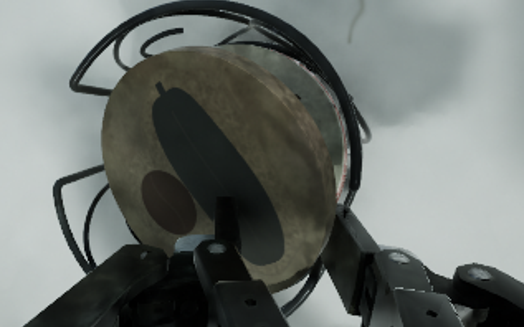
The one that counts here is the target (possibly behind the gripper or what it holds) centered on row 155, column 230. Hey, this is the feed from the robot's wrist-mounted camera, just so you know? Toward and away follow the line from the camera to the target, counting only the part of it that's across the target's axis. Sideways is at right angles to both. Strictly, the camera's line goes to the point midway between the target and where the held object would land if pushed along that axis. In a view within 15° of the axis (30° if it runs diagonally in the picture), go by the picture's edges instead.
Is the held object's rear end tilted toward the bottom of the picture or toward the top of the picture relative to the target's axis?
Down
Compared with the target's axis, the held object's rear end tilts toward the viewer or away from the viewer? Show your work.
If it were straight, the held object would be seen about 20° from end-on
It's seen about 42° from end-on
Its rear end leans 42 - 20 = 22° away from the viewer, so its leading end points toward the viewer
Answer: Away
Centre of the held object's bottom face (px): (211, 175)
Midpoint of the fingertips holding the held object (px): (277, 224)
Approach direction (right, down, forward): [0.34, -0.17, 0.93]
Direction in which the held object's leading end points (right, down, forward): [0.56, -0.40, 0.72]
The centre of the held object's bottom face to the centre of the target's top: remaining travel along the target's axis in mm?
Hard to tell at this size: about 30 to 52 mm. A closer look would help.
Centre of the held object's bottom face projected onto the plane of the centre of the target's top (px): (235, 163)
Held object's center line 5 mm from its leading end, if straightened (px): (207, 178)
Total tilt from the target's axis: 22°
